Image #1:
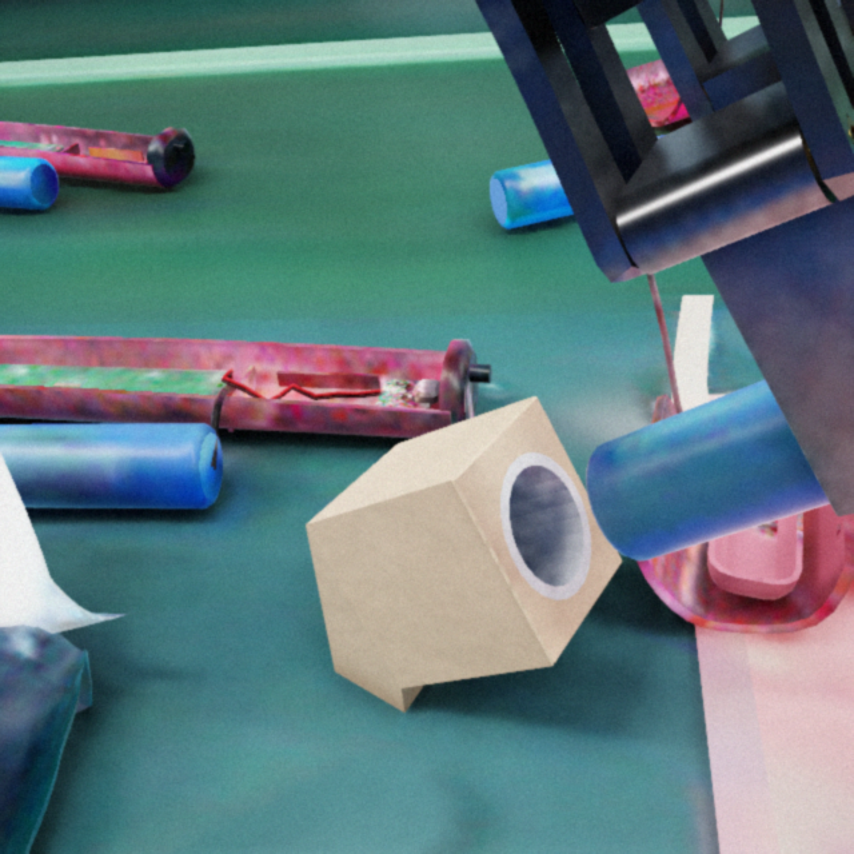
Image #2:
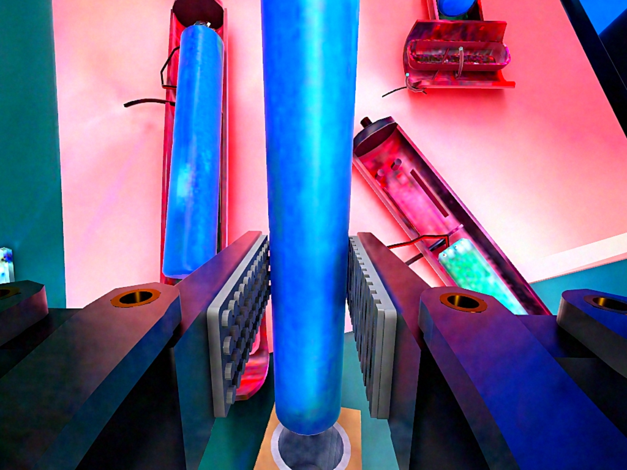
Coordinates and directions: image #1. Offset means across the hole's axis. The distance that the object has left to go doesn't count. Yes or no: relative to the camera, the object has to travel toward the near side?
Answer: Yes
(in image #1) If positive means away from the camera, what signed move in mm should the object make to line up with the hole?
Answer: -2 mm
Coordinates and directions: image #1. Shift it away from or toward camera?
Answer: Toward
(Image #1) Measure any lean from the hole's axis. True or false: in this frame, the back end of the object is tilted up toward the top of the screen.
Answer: True
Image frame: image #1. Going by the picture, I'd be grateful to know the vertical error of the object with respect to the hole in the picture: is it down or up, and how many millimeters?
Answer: Up, 1 mm
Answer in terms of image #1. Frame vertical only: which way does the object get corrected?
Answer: Toward the bottom
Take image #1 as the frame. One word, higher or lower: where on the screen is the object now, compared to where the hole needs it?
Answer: higher
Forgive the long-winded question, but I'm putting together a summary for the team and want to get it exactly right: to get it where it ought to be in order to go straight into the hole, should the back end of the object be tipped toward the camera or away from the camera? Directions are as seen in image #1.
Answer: Toward
